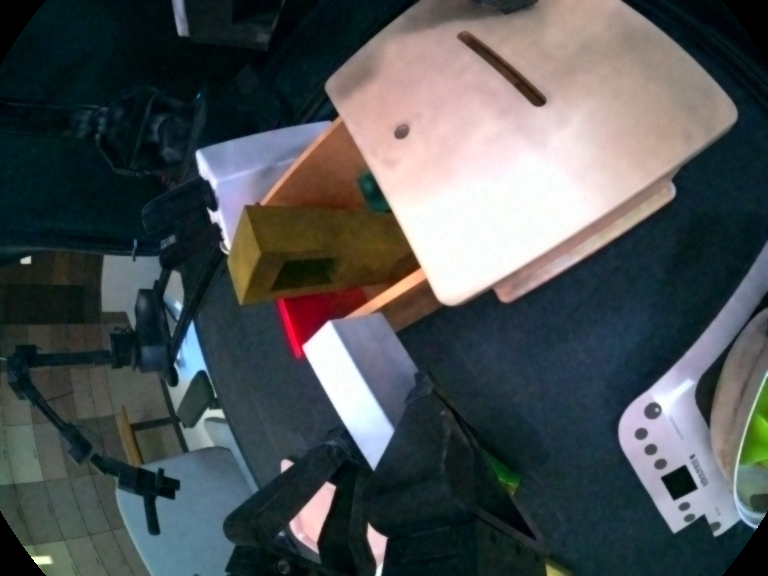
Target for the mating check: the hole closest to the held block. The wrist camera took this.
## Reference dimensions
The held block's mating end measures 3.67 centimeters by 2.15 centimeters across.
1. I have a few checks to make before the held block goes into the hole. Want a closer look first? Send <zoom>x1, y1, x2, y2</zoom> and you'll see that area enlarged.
<zoom>180, 190, 480, 490</zoom>
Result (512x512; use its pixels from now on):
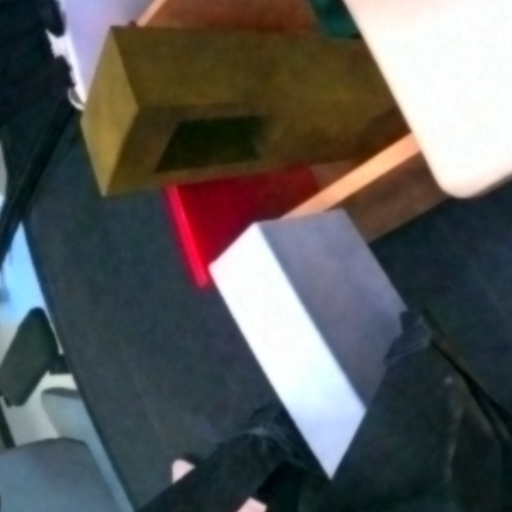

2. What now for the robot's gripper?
Swing the held block's back end 3° left, pivoting on its leading end. Twist it 12° counterclockwise, as seen from its back end. Shift the held block 2 mm left and 5 mm away from the camera. Then slide it straight in.

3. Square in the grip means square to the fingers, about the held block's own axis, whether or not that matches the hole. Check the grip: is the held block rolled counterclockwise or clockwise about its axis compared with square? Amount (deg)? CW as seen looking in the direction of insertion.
9° counterclockwise
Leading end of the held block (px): (278, 236)
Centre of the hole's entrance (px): (225, 142)
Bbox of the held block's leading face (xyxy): [205, 206, 344, 268]
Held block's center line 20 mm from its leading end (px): (317, 301)
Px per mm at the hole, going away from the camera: 1.6
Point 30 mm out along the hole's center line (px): (267, 231)
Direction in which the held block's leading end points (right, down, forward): [-0.52, -0.79, 0.32]
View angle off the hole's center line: 62°
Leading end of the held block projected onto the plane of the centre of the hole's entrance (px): (228, 132)
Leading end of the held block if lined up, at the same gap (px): (273, 244)
